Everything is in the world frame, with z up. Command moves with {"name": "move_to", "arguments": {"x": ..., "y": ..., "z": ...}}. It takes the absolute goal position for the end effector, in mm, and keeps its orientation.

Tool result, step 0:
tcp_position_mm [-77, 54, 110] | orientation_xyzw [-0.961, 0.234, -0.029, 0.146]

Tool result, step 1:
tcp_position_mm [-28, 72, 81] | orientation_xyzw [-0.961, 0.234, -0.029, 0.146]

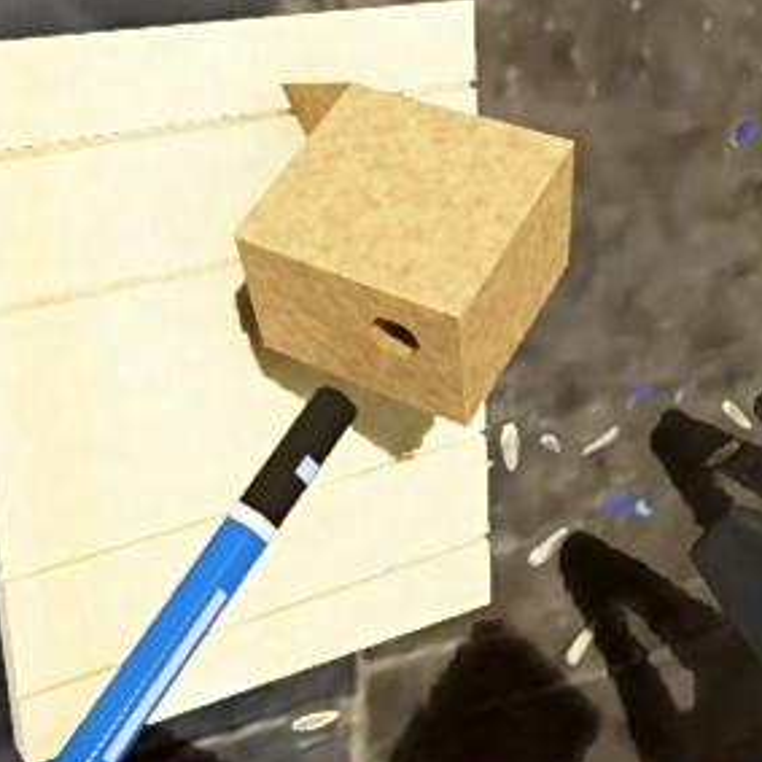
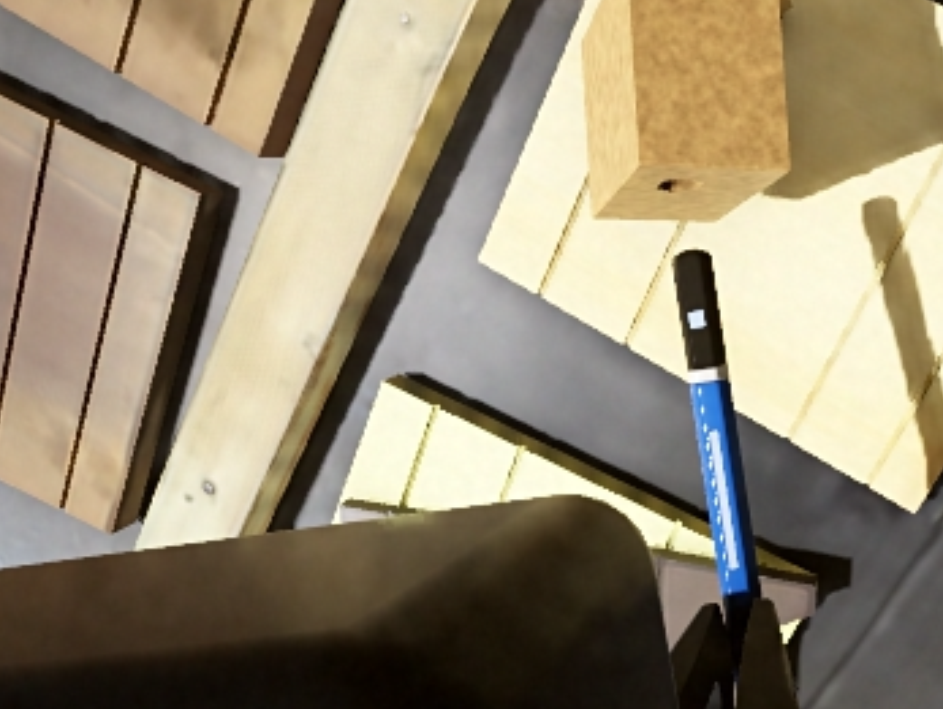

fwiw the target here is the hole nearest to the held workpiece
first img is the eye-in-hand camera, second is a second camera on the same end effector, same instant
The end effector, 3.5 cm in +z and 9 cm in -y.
{"name": "move_to", "arguments": {"x": -28, "y": -18, "z": 116}}
